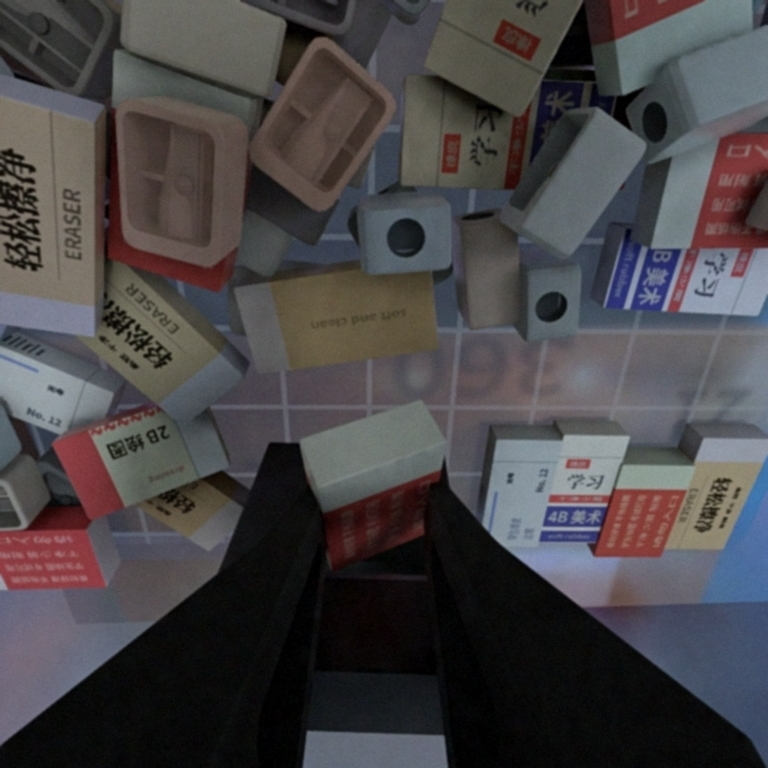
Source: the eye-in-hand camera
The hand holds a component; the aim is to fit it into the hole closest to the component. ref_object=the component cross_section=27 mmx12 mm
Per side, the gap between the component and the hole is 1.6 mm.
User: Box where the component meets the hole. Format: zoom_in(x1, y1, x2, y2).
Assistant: zoom_in(200, 350, 510, 660)
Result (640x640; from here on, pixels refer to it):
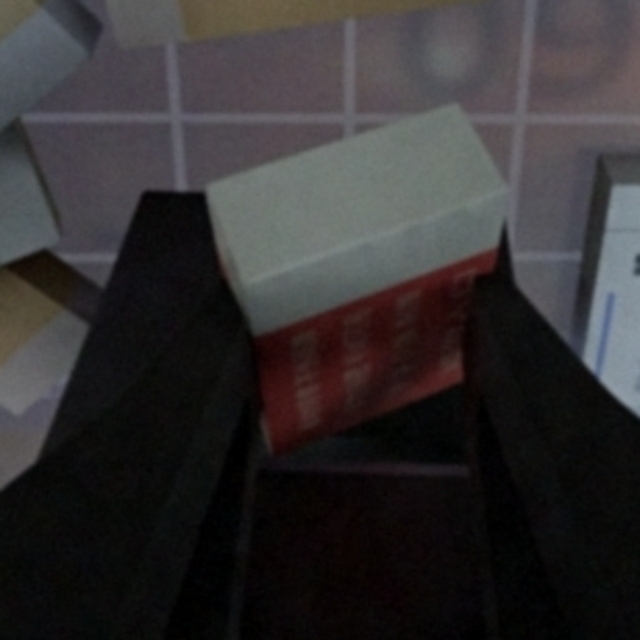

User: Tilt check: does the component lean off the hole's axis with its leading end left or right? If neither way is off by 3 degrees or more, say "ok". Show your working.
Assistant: Leading end at [357, 376]
30 mm back along its center line: [357, 259]
If it were straight, that would be at [361, 177]
The difference has a component of 2.0 px left
At about 9.1 px/mm, that's 2.0 / 9.1 = 0.2 mm
Its rear end leans asin(0.2 / 30) = 0° that way
Final answer: ok

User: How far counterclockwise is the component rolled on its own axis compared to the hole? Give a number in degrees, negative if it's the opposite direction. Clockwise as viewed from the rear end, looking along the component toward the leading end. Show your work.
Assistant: Across its leading end, its midline runs from [256, 416] to [452, 338]
Matched to the hole, that would run from [251, 372] to [463, 379]
So it's rolled about 24° counterclockwise
Final answer: 24

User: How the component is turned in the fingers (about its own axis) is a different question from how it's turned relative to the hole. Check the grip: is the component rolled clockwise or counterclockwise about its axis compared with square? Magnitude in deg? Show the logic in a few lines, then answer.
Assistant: Across its leading end, its midline runs from [256, 416] to [452, 338]
Square in the fingers, that would run from [251, 376] to [463, 376]
So it's rolled about 22° counterclockwise
Final answer: counterclockwise, 22 degrees

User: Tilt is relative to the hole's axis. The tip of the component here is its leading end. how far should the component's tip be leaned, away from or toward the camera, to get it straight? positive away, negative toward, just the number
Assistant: -23°

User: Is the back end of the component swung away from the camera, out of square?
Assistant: No
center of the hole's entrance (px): [358, 415]
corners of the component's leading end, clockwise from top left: [241, 373], [433, 299], [473, 379], [272, 461]
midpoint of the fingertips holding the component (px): [363, 302]
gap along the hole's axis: 7.0 mm
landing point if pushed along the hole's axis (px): [356, 416]
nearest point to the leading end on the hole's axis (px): [359, 375]
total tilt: 23 degrees
